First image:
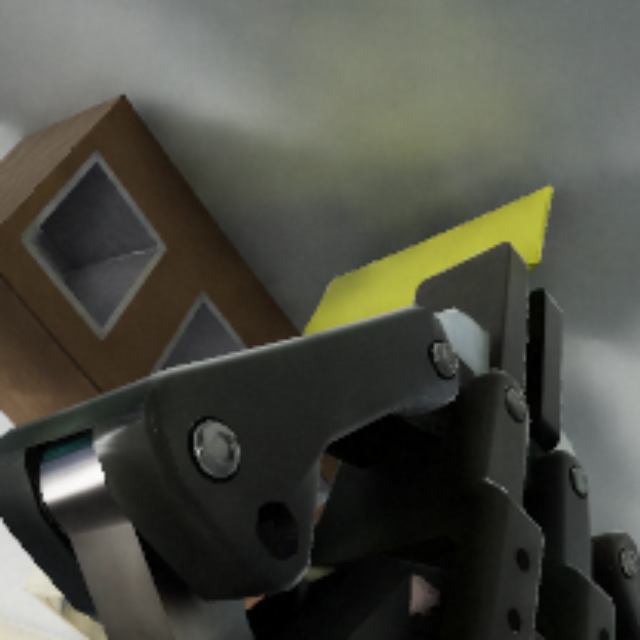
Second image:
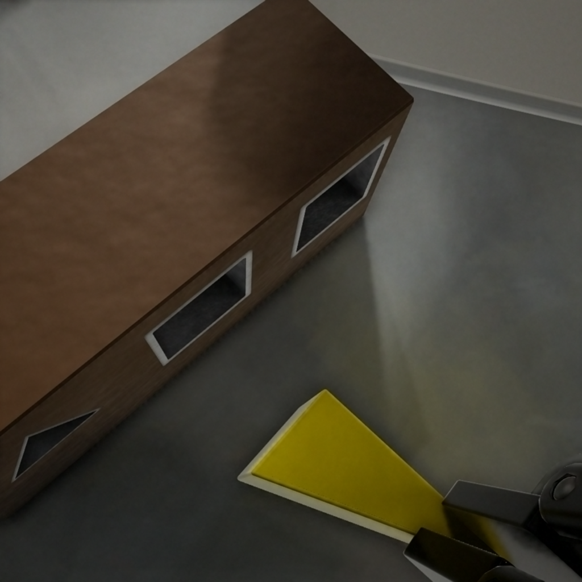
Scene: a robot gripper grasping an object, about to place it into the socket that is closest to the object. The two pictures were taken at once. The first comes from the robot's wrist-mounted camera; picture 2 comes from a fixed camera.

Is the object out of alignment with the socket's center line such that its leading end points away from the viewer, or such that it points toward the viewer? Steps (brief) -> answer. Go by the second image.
If it were straight, the object would be seen about 89° from end-on
It's seen about 93° from end-on
Its back end leans 93 - 89 = 4° away from the viewer, so its leading end points toward the viewer
=> Toward
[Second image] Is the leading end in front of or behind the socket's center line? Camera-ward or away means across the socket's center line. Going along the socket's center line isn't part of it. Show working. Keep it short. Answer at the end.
The second image: leading end at [278, 435], socket at [204, 312]
The first image: leading end at [342, 353], socket at [208, 378]
Let g be the gap along the axis, d the offset away from the second image's camera, and s the offset to the right in the second image
s ≈ -6.6 mm
In the second image it looks 34.1 mm out along the axis: 0.97 g + 0.24 d + 0.01 s = 34.1
In the first image it looks -0.9 mm across the axis (down is positive): -0.75 d - 0.67 s = -0.9
Solving: g = 33.5 mm, d = 7.1 mm
=> Behind
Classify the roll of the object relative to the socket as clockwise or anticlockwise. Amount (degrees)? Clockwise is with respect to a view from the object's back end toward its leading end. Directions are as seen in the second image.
Clockwise, 6 degrees
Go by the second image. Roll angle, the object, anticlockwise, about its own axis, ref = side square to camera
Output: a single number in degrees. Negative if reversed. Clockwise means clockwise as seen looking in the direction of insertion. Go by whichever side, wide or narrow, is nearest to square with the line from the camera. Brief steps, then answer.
Across its leading end, its midline runs from [242, 475] to [311, 397]
Square to the camera, that would run from [242, 475] to [313, 396]
So it's rolled about 11° clockwise
=> -11
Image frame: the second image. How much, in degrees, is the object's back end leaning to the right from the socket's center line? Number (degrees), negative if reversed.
5
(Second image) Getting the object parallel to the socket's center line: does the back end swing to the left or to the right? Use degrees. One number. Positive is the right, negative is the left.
-5
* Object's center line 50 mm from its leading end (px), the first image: [534, 285]
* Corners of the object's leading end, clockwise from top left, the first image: [331, 278], [387, 353], [353, 431], [290, 353]
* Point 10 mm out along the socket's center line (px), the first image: [239, 374]
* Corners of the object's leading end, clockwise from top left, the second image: [300, 406], [325, 387], [250, 472], [236, 478]
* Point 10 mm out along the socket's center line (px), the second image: [231, 342]
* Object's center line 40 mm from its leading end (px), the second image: [401, 553]
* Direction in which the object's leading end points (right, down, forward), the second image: [-0.73, -0.68, 0.09]
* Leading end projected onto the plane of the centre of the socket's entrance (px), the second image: [188, 335]
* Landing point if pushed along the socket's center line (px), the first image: [233, 371]
